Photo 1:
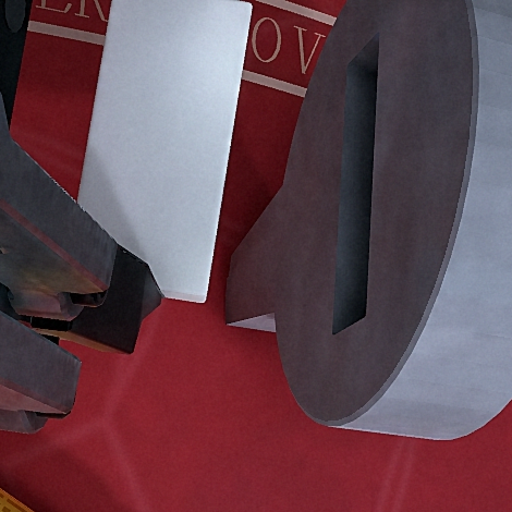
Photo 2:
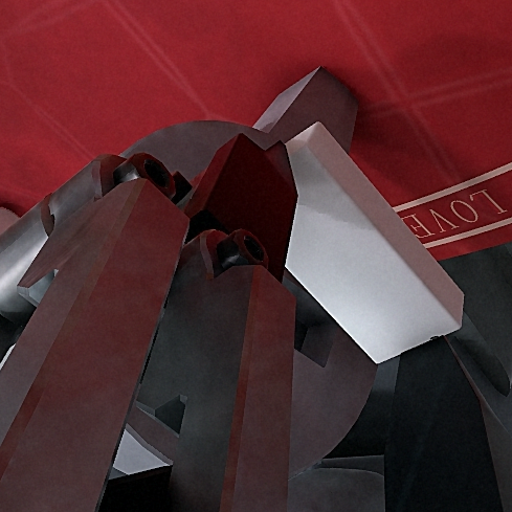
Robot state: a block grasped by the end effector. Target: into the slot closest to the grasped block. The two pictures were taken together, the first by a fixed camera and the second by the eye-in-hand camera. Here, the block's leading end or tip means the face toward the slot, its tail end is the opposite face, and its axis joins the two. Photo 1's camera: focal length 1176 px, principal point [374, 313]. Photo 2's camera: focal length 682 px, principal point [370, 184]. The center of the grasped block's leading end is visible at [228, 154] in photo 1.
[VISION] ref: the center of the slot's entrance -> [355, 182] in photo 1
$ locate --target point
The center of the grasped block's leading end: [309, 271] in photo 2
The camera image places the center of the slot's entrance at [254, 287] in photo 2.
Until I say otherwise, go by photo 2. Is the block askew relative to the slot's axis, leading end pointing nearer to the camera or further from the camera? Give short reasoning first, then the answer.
Leading end at [309, 271]
20 mm back along its center line: [383, 231]
If it were straight, that would be at [374, 246]
The difference has a component of 15.4 px further from the camera
At about 3.36 px/mm, that's 15.4 / 3.36 = 4.6 mm
Its tail end leans asin(4.6 / 20) = 13° that way, so its leading end points nearer to the camera
Final answer: nearer
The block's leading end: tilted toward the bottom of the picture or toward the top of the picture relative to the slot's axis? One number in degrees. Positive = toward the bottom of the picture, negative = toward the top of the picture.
6
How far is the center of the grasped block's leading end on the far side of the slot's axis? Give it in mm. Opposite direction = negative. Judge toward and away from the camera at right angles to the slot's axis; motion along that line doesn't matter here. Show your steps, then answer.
Photo 2: leading end at [309, 271], slot at [254, 287]
Photo 1: leading end at [228, 154], slot at [355, 182]
Let g be the gap along the axis, d the offset away from photo 2's camera, and s the offset downward in photo 2
s ≈ 1.3 mm
In photo 2 it looks 12.0 mm out along the axis: 0.61 g + 0.79 d = 12.0
In photo 1 it looks 21.8 mm out along the axis: 0.94 g + 0.34 d - 0.1 s = 21.8
Solving: g = 24.7 mm, d = -3.9 mm
Final answer: -3.9
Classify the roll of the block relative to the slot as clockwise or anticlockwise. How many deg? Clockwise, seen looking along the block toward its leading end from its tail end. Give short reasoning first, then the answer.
Across its leading end, its midline runs from [231, 186] to [380, 348]
Matched to the slot, that would run from [224, 199] to [383, 332]
So it's rolled about 11° clockwise
Final answer: clockwise, 11°
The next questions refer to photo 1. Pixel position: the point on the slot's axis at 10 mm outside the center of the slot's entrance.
[304, 171]
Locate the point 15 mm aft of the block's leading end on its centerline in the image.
[139, 139]
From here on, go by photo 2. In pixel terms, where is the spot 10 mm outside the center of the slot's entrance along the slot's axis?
[279, 277]
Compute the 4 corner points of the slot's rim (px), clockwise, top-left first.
[178, 198], [340, 317], [324, 368], [149, 250]
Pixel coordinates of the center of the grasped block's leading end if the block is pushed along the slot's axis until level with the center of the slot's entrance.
[243, 297]
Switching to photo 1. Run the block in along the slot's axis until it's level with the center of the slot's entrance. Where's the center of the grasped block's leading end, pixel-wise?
[364, 183]
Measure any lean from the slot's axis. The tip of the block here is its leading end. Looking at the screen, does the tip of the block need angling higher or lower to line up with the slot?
Lower
